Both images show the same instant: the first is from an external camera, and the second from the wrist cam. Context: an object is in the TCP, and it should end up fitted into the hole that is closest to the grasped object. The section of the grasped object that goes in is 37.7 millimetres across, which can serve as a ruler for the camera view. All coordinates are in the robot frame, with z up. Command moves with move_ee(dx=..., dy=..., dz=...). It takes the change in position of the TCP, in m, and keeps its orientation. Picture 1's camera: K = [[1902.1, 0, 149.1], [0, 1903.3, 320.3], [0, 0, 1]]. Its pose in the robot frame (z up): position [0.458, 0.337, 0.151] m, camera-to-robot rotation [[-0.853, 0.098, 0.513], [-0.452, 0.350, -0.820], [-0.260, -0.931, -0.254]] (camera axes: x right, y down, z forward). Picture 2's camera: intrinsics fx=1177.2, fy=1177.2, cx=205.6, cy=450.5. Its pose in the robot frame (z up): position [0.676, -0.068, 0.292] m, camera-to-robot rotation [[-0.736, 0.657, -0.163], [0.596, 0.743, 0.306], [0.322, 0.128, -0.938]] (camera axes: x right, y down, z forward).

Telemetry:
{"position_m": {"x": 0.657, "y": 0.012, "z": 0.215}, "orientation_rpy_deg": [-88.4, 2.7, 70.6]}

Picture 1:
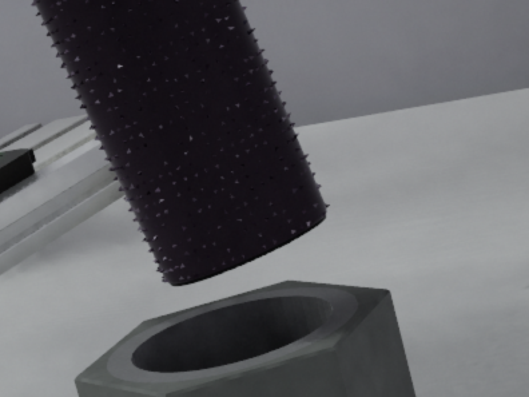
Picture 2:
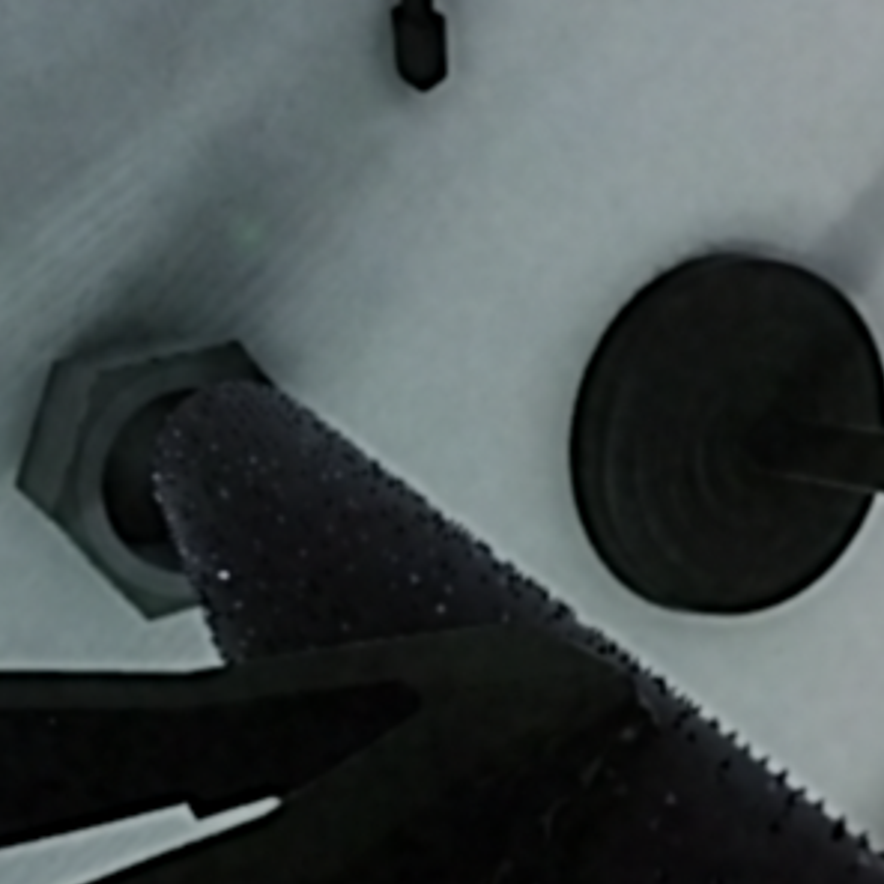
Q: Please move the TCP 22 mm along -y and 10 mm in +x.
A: move_ee(dx=0.010, dy=-0.022, dz=0.000)
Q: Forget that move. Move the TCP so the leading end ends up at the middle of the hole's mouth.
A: move_ee(dx=0.007, dy=0.003, dz=-0.016)
